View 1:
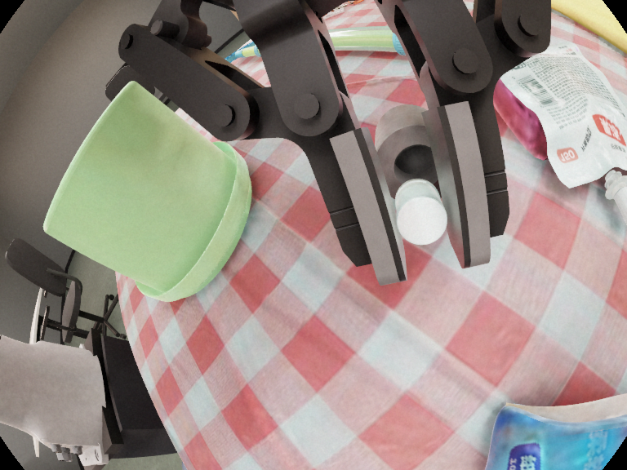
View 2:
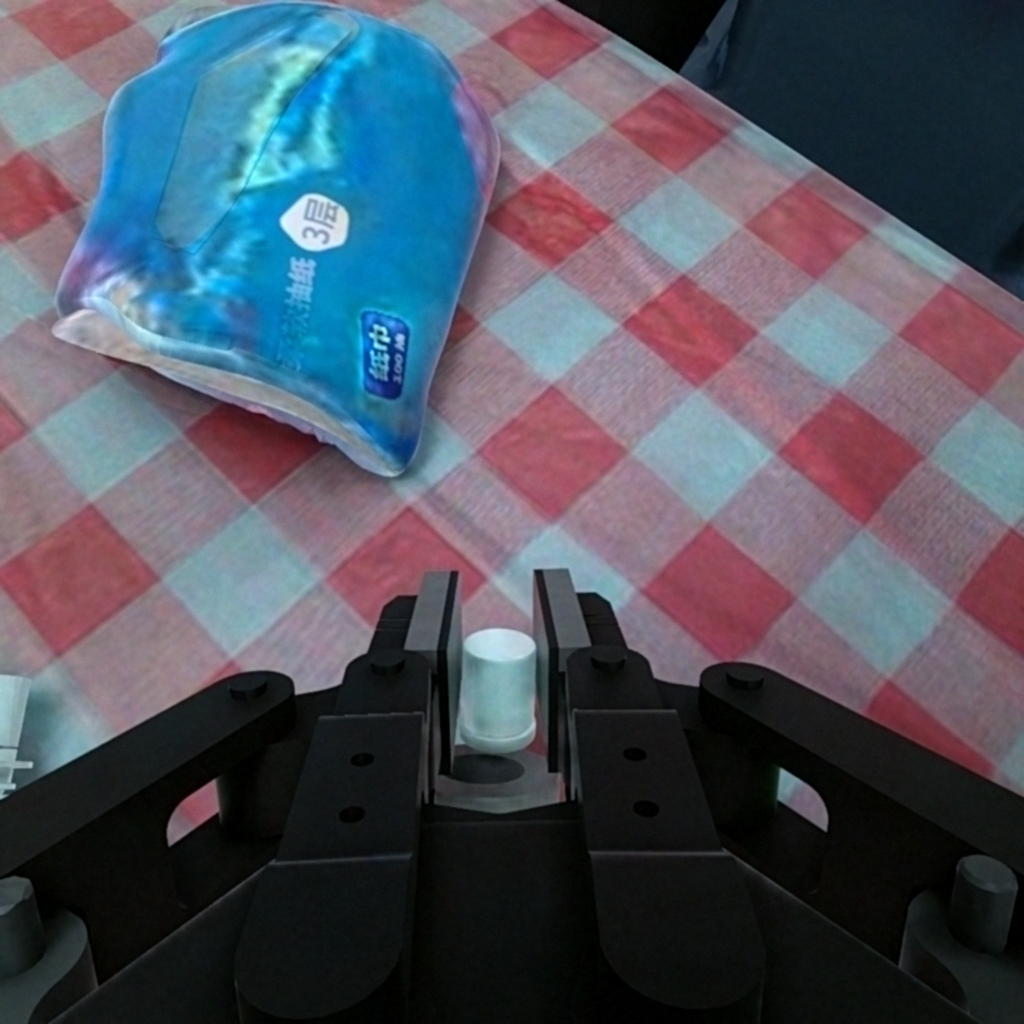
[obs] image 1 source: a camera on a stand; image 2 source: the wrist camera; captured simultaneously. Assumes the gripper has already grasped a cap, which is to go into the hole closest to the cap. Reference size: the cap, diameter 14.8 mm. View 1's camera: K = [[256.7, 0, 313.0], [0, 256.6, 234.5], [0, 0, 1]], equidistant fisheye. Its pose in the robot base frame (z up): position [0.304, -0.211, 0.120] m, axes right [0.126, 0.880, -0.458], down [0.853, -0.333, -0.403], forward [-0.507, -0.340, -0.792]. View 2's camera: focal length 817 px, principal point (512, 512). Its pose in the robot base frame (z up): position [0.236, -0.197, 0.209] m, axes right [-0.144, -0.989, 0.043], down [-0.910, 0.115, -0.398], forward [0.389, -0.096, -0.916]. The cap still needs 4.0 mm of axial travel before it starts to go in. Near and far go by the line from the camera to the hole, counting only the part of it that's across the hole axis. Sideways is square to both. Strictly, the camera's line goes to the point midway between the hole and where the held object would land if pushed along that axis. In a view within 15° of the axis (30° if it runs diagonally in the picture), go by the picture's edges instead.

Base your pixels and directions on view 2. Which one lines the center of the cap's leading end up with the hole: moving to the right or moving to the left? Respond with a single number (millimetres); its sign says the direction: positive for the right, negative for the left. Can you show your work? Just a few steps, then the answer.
Leading end at (496, 731), hole at (481, 768)
Gap along the axis ≈ 4.0 mm
Pushed straight in, it lands at (496, 752)
Its miss has a component of 13.8 px to the right
Scale that way ≈ 5.31 px/mm
Offset = 13.8 / 5.31 = 2.6 mm
=> -2.6
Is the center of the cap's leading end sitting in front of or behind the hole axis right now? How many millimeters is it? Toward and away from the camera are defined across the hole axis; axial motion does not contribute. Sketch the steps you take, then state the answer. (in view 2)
View 2: leading end at (496, 731), hole at (481, 768)
View 1: leading end at (417, 200), hole at (418, 167)
Let g be the gap along the axis, d the offset away from view 2's camera, and s the offset to the right in view 2
s ≈ 2.6 mm
In view 2 it looks 6.9 mm out along the axis: 0.94 g + 0.33 d = 6.9
In view 1 it looks 10.1 mm out along the axis: 0.44 g + 0.9 d - 0.05 s = 10.1
Solving: g = 4.0 mm, d = 9.4 mm
=> Behind, 9.4 mm
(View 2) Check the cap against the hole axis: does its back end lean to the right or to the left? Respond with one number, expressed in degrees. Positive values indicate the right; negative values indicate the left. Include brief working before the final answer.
Leading end at (496, 731)
10 mm back along its center line: (498, 685)
If it were straight, that would be at (499, 680)
The difference has a component of 0.8 px to the left
At about 5.21 px/mm, that's 0.8 / 5.21 = 0.2 mm
Its back end leans asin(0.2 / 10) = 1° that way, so its leading end points to the right
=> -1
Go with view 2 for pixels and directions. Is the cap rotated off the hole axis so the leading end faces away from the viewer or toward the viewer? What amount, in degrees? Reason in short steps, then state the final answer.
Leading end at (496, 731)
10 mm back along its center line: (498, 685)
If it were straight, that would be at (499, 680)
The difference has a component of 3.4 px toward the viewer
At about 1.25 px/mm, that's 3.4 / 1.25 = 2.7 mm
Its back end leans asin(2.7 / 10) = 16° that way, so its leading end points away from the viewer
=> Away, 16°
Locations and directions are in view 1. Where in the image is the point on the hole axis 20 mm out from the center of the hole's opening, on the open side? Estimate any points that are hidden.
(427, 201)
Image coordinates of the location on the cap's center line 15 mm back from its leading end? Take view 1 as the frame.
(421, 216)
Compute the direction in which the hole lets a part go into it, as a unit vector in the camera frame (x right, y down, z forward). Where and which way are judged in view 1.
[0.22, -0.64, 0.74]
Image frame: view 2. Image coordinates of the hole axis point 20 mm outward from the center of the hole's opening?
(486, 659)
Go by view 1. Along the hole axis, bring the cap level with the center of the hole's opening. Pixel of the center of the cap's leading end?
(416, 194)
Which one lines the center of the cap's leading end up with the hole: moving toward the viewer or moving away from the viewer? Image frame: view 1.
Toward
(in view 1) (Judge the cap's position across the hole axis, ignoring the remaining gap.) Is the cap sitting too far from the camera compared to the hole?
Yes
